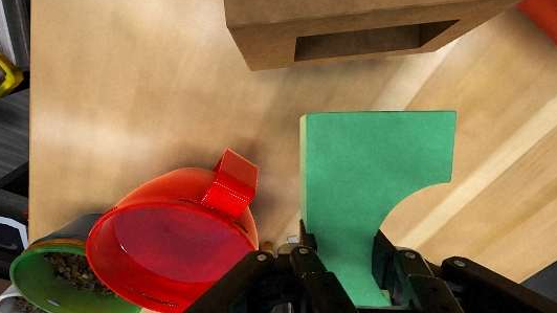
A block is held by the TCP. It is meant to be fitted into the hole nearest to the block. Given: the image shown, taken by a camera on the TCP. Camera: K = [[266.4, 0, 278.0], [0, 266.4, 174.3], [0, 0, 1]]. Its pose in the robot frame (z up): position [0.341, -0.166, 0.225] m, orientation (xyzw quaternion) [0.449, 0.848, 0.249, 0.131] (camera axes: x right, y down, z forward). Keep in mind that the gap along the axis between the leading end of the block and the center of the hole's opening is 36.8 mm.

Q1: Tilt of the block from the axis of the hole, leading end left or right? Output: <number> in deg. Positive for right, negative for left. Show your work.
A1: Leading end at [368, 113]
50 mm back along its center line: [365, 199]
If it were straight, that would be at [373, 199]
The difference has a component of 7.1 px left
At about 1.79 px/mm, that's 7.1 / 1.79 = 4.0 mm
Its back end leans asin(4.0 / 50) = 5° that way, so its leading end points right
Answer: 5
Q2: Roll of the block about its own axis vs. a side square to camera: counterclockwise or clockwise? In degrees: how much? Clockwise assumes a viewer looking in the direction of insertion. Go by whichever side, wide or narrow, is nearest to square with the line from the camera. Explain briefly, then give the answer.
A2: Across its leading end, its midline runs from [302, 114] to [435, 112]
Square to the camera, that would run from [304, 115] to [444, 110]
So it's rolled about 19° clockwise
Answer: clockwise, 19 degrees
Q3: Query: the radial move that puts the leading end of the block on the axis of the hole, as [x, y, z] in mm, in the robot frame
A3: [-0.2, -0.9, 1.5]
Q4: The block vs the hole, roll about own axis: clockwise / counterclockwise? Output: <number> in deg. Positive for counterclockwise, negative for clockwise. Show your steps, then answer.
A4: Across its leading end, its midline runs from [302, 114] to [435, 112]
Matched to the hole, that would run from [302, 114] to [436, 111]
So it's rolled about 2° clockwise
Answer: -2
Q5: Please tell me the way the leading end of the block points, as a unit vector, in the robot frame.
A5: [-0.75, -0.53, -0.40]
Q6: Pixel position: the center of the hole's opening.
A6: [365, 43]
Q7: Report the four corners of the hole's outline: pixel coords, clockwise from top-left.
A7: [296, 37], [462, 18], [418, 48], [293, 61]
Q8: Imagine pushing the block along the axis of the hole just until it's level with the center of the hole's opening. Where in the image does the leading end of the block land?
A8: [365, 44]
